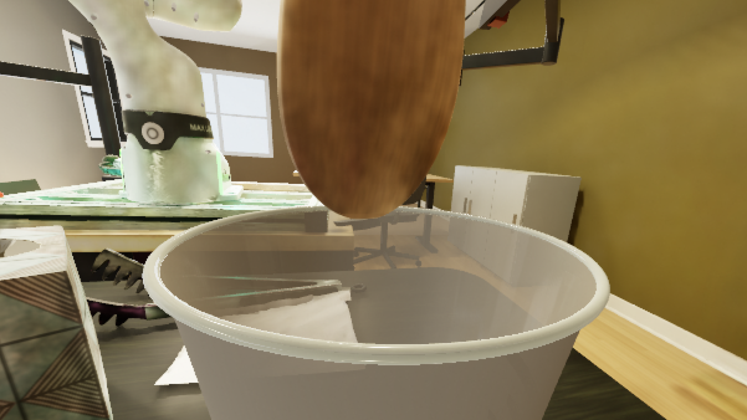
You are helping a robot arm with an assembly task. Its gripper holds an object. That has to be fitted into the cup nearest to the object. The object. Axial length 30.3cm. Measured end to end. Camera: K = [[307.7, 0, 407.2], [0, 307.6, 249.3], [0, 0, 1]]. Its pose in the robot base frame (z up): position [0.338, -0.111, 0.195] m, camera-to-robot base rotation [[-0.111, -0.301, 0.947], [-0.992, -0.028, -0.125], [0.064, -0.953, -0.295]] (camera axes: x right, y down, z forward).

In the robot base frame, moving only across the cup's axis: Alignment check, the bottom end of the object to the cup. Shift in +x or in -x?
-x
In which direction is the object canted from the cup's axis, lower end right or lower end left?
left
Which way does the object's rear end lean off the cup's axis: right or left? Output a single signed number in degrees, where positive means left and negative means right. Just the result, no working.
-3
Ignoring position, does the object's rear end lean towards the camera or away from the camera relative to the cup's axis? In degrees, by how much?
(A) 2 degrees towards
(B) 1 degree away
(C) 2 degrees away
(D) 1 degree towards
A
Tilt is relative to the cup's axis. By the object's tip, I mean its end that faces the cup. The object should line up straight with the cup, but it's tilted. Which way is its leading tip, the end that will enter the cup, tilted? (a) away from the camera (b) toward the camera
a
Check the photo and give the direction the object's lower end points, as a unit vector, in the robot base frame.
[0.04, 0.05, -1.00]
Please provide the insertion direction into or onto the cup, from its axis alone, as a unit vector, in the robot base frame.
[0.00, 0.00, -1.00]
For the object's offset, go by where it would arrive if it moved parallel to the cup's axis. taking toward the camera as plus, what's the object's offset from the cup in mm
-13.8 mm
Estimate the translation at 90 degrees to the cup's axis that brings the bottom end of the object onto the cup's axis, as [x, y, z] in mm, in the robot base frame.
[-14.0, -8.1, 0.0]
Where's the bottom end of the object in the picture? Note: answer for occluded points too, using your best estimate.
(360, 217)
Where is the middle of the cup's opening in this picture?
(390, 236)
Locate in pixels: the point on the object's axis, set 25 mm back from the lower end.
(367, 128)
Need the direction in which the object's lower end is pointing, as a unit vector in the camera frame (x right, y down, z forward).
[-0.12, 0.94, 0.33]
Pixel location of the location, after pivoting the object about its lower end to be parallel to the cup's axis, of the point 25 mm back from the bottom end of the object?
(362, 127)
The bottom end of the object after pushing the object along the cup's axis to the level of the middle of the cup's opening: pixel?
(360, 223)
